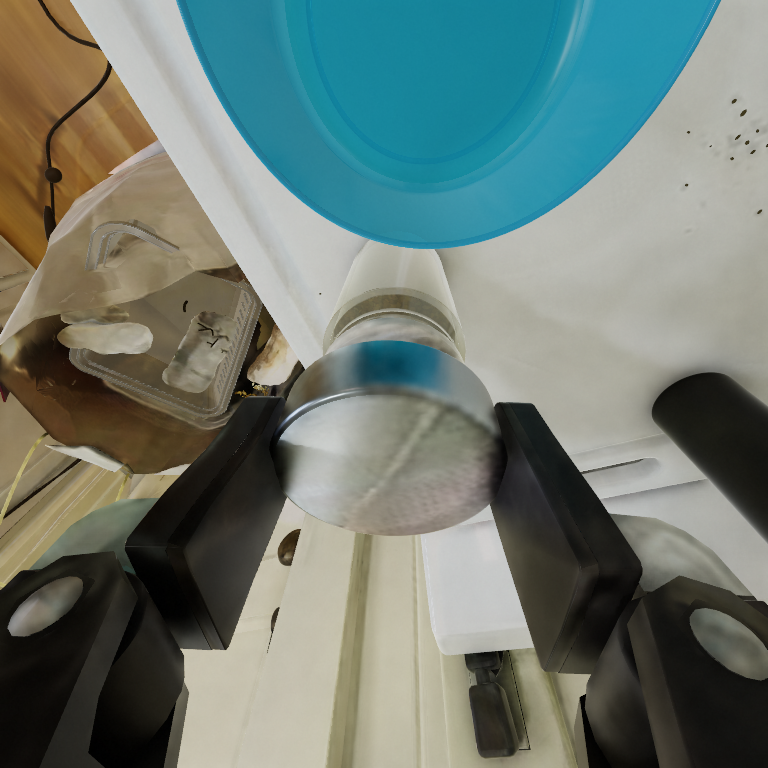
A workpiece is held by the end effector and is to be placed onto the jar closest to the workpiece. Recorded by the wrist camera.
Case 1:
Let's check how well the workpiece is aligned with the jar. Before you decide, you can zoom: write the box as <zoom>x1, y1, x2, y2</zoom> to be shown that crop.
<zoom>240, 240, 580, 580</zoom>
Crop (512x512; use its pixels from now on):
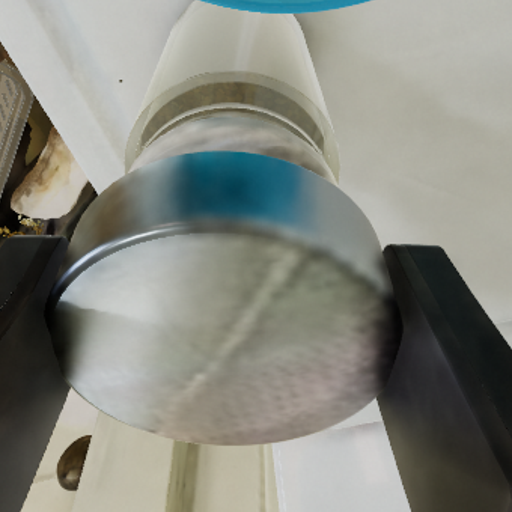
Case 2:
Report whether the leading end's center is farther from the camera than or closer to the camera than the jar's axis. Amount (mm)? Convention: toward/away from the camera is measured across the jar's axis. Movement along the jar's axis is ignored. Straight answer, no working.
closer, 1.8 mm
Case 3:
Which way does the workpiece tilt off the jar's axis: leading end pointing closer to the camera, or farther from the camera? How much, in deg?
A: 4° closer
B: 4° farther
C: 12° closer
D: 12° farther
A
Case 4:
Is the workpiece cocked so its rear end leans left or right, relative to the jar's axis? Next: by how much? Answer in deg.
0°
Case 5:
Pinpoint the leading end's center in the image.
(224, 279)
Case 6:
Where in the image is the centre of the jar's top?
(228, 235)
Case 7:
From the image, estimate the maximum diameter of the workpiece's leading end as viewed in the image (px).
310 px
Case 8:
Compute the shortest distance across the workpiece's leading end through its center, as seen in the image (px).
221 px
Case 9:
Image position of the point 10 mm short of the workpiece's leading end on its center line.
(221, 334)
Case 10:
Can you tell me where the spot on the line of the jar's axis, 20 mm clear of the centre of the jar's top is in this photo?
(225, 325)
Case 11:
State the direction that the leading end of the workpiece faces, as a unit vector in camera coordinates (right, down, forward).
[0.05, -0.63, 0.77]
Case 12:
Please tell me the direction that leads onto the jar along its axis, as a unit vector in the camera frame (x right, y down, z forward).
[0.04, -0.58, 0.81]
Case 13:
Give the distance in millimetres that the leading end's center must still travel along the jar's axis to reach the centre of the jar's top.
12.7 mm
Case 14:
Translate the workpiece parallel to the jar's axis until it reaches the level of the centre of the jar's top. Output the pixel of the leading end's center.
(227, 227)
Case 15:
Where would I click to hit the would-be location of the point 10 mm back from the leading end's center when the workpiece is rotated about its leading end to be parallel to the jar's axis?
(222, 331)
